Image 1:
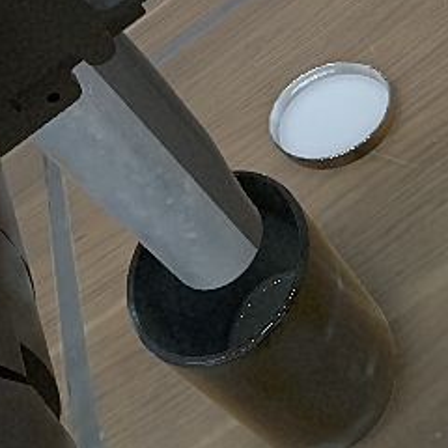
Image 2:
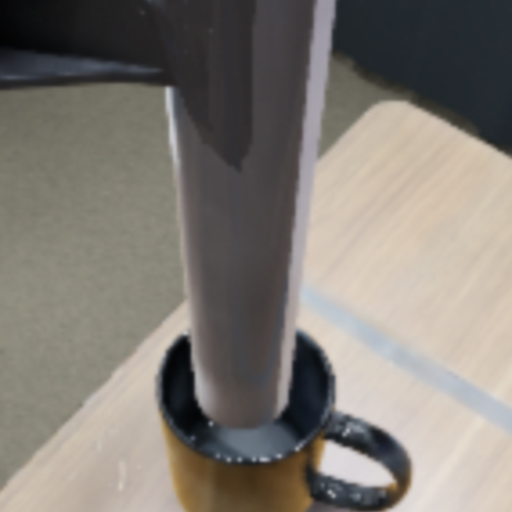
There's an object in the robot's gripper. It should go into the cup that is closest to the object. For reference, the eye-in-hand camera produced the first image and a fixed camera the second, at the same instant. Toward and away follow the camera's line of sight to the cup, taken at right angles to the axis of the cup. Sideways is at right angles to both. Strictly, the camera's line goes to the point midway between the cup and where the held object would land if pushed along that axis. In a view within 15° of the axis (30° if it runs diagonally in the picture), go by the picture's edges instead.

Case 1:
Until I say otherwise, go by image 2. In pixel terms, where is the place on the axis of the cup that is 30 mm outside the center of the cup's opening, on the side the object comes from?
(247, 347)
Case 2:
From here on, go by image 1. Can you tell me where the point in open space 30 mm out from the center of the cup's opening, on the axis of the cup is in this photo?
(173, 218)
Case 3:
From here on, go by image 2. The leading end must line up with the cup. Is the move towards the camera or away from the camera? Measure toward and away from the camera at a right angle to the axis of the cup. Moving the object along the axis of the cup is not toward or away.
away
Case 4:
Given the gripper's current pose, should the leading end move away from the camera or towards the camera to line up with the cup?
away
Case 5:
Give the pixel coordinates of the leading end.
(242, 391)
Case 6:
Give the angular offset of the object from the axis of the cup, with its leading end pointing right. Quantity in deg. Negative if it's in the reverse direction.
0.0
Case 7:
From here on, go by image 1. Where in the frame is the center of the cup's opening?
(209, 255)
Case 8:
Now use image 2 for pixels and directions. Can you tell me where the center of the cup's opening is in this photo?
(246, 383)
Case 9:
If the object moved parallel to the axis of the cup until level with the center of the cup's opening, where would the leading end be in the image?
(242, 394)
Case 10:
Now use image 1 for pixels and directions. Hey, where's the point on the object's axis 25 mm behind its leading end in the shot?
(187, 209)
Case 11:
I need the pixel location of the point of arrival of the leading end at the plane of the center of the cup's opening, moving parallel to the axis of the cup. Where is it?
(219, 243)
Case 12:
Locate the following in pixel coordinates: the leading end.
(216, 240)
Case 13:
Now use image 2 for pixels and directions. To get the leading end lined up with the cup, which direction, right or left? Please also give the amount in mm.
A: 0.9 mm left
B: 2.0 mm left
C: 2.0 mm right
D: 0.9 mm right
C
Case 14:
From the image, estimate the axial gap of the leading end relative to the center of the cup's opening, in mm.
2.8
